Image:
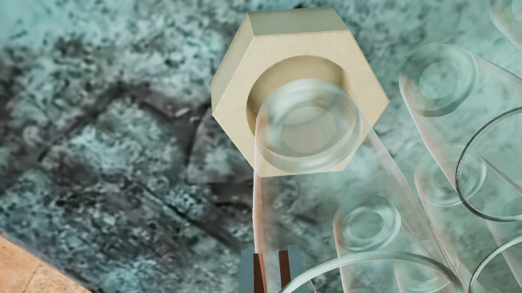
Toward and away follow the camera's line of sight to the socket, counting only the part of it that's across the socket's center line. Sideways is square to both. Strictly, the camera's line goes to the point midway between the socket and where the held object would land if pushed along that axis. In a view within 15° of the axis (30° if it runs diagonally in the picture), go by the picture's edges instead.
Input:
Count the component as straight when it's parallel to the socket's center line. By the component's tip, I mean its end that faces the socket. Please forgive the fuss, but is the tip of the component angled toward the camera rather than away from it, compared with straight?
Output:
Yes
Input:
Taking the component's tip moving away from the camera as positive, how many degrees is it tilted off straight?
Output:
-7°
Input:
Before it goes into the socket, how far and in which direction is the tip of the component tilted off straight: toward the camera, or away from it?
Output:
7° toward the camera
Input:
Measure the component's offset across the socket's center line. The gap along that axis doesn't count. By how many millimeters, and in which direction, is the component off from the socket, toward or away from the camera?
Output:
15.0 mm toward the camera
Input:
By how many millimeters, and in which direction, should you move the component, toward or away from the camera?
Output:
15.0 mm away from the camera
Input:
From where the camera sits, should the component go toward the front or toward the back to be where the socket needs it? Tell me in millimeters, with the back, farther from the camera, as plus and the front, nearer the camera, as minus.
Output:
+15.0 mm
